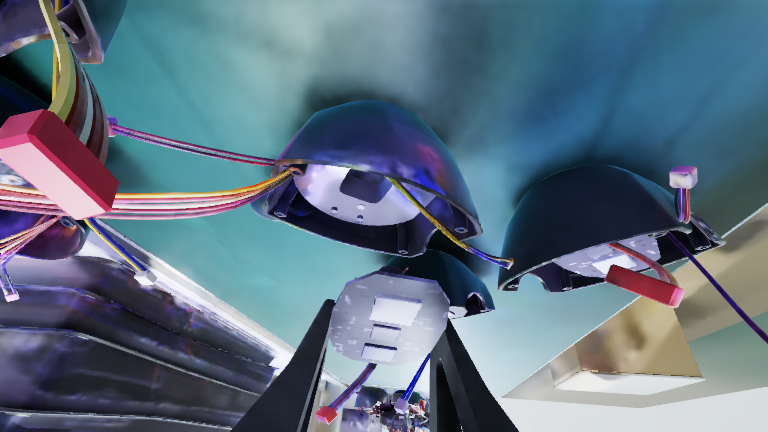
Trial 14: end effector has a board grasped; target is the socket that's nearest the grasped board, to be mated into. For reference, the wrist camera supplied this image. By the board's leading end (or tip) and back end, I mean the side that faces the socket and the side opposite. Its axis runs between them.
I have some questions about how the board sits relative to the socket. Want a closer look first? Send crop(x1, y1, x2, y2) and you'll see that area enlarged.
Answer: crop(240, 110, 520, 390)
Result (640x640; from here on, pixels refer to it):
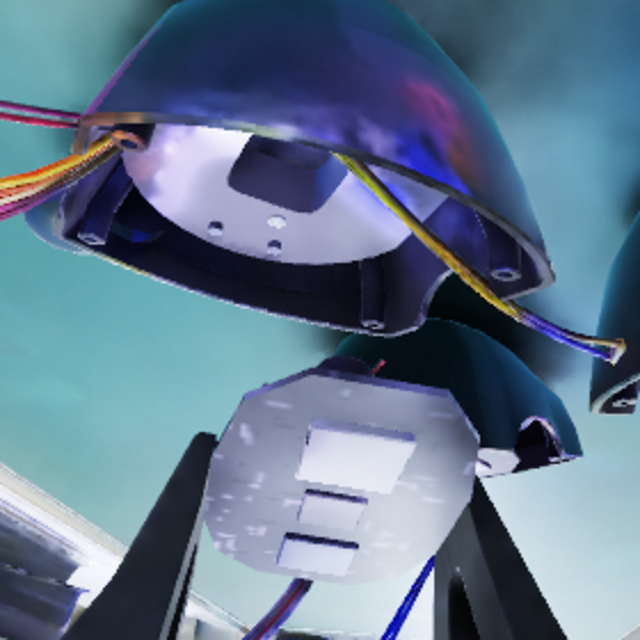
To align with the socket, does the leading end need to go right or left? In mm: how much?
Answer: left, 15.0 mm
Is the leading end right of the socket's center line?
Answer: yes
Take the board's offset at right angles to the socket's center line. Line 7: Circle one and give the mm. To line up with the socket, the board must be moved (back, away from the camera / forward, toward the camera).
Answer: Forward, toward the camera, 11.1 mm
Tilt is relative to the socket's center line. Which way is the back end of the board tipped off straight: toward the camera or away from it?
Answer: The back end is tipped toward the camera.
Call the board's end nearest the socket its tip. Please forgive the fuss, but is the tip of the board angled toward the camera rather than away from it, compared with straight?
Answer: No
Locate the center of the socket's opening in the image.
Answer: x=286, y=175
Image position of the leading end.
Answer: x=343, y=372
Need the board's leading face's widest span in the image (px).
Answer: 64 px
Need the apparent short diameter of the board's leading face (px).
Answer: 39 px
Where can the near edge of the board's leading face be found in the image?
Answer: x=347, y=352
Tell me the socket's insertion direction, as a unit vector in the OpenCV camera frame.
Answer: [0.08, -0.82, 0.56]
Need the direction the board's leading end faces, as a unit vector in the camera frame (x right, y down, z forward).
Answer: [0.07, -0.69, 0.72]
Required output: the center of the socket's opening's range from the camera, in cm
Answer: 14.8 cm
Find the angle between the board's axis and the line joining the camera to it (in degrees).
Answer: 53 degrees
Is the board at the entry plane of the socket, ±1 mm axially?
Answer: no
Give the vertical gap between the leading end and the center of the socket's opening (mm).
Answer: 36.0 mm
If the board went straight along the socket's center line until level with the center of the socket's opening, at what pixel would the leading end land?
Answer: x=355, y=216
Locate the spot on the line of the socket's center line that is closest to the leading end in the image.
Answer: x=262, y=336
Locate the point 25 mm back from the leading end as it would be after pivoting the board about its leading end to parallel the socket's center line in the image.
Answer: x=332, y=511
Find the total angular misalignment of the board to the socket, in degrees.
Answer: 12 degrees
